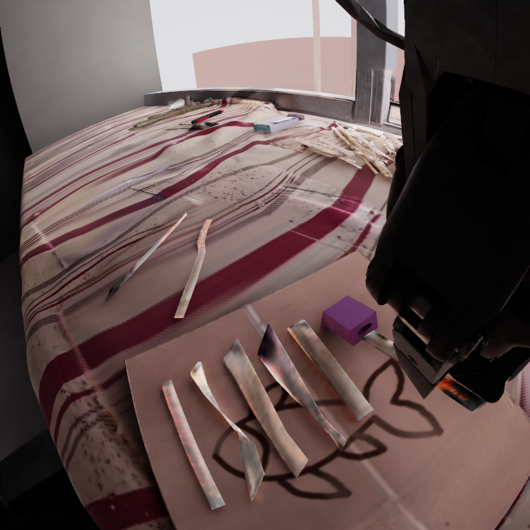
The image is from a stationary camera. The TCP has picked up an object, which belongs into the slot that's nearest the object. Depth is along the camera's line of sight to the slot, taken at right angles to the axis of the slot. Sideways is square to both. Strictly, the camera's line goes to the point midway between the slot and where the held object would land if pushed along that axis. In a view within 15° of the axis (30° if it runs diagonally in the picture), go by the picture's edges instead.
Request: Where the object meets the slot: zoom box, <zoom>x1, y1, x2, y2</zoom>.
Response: <zoom>340, 280, 440, 380</zoom>
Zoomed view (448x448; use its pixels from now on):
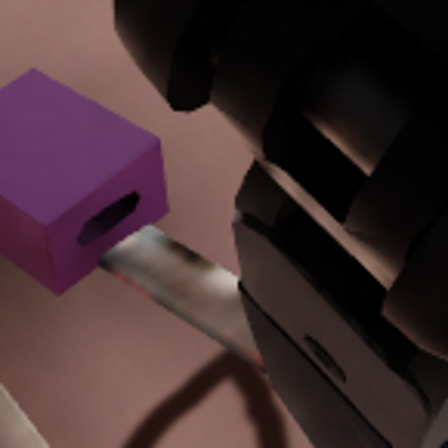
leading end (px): [124, 244]
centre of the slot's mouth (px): [108, 218]
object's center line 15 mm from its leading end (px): [218, 307]
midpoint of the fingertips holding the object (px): [363, 419]
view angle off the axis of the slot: 54°
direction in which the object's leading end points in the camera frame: [-0.42, -0.27, 0.87]
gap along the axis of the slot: 2.4 mm
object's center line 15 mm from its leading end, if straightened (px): [218, 306]

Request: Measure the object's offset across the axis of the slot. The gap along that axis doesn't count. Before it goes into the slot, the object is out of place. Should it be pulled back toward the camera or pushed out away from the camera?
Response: Pulled back

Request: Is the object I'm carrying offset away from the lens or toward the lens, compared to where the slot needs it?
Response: It's offset away from the lens.
